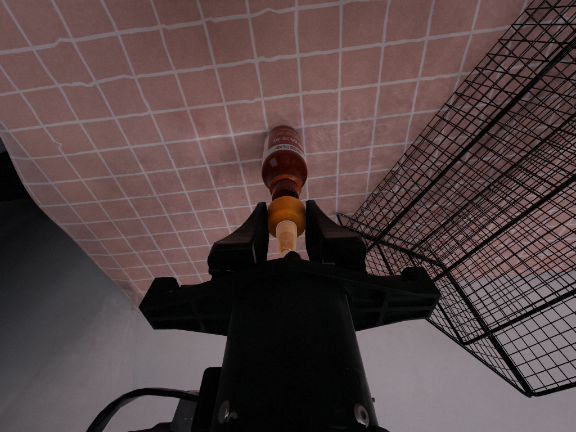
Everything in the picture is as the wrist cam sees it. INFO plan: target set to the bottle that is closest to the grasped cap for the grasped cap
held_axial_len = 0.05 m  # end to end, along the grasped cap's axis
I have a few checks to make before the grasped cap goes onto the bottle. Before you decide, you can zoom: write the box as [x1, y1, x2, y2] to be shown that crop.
[220, 160, 350, 290]
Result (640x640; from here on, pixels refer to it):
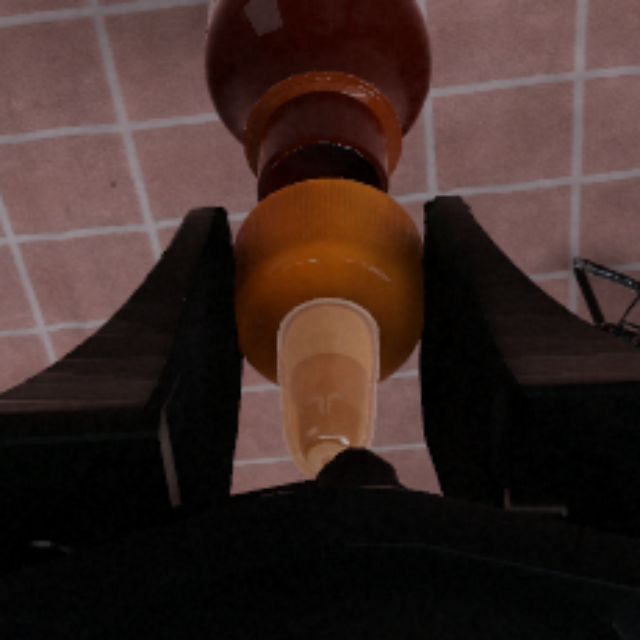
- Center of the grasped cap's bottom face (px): (328, 259)
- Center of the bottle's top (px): (323, 193)
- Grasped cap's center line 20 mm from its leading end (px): (330, 331)
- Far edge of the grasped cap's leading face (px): (330, 334)
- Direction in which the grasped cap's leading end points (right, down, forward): [-0.03, -0.57, 0.82]
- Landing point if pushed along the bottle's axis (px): (325, 180)
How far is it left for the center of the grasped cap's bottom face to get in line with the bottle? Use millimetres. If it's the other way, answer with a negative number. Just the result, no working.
0
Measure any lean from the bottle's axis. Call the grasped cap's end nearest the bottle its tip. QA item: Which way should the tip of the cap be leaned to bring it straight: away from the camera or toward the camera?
The tip should be leaned 3° toward the camera.
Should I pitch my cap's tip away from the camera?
No.
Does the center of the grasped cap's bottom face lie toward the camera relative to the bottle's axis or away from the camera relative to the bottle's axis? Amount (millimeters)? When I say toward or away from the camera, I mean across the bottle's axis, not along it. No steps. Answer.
3 mm toward
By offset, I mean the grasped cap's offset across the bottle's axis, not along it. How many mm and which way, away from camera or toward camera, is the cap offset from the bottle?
3 mm toward the camera.
